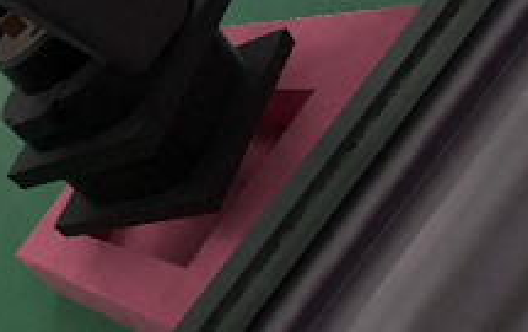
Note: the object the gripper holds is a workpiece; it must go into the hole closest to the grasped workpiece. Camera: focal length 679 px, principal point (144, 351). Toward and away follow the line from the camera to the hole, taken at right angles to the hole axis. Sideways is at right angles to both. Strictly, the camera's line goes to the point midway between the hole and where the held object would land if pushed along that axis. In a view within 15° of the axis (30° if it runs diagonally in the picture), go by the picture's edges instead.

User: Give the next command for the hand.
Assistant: Twist the workpiece 17° clockwise, as seen from its back end. Move the workpiece 2 mm left and 3 mm away from the camera. Then push it straight in.
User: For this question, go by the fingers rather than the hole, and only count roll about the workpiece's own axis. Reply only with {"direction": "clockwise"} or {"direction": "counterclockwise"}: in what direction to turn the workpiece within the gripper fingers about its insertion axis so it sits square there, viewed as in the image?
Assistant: {"direction": "clockwise"}
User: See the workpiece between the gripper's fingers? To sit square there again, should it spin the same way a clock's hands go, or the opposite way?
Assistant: It should spin the same way as a clock's hands, by 18°.
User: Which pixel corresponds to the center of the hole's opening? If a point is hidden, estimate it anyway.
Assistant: (178, 166)
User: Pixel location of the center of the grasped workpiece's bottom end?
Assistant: (173, 146)
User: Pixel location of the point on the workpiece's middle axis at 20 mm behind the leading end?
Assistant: (108, 71)
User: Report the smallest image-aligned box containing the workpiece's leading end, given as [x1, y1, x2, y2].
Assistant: [64, 41, 296, 238]
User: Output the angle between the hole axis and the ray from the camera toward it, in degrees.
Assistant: 60°
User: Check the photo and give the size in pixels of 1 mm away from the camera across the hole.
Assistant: 2.4
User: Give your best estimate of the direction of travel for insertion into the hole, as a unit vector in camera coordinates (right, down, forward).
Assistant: [0.59, 0.51, 0.62]
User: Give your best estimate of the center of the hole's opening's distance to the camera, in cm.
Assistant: 15.0 cm
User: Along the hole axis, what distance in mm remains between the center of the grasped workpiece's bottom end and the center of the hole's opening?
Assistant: 6 mm
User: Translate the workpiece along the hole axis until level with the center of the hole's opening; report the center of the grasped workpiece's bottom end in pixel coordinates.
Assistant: (190, 167)
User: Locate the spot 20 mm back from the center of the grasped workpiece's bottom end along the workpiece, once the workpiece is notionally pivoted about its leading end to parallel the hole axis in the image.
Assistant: (111, 70)
